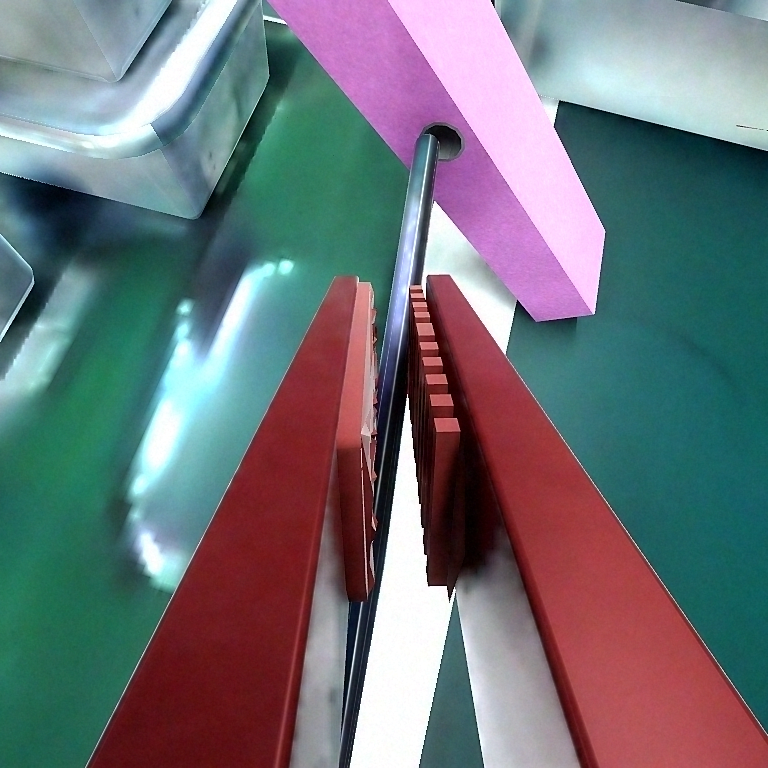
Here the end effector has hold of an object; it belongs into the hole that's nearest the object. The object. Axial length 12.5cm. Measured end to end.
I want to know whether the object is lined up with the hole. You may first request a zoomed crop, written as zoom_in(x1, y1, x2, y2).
zoom_in(330, 110, 500, 280)
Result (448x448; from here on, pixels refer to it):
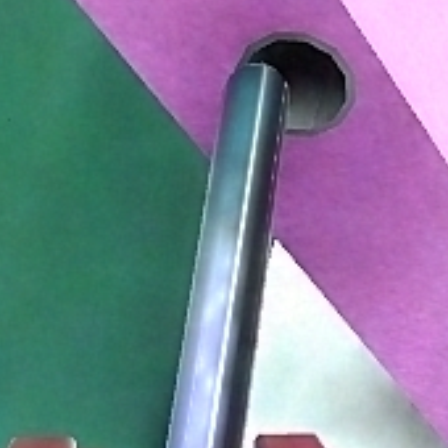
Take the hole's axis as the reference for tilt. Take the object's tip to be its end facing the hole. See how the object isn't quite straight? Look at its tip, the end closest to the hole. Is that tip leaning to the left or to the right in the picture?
Left
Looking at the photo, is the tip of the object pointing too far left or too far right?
It's pointing too far left.
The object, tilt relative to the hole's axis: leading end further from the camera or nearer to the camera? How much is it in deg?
1° further
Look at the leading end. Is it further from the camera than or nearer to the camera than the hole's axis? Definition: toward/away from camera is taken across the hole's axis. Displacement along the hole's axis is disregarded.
nearer
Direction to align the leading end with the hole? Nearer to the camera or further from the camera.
further
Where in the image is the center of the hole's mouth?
[294, 86]
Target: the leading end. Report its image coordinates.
[258, 82]
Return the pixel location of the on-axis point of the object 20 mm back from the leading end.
[230, 275]
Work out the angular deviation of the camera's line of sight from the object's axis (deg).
42
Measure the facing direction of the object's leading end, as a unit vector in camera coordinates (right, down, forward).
[0.14, -0.93, 0.33]
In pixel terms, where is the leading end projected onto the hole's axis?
[289, 105]
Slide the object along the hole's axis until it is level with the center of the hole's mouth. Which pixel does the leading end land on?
[263, 63]
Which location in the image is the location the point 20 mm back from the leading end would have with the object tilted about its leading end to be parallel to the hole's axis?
[200, 271]
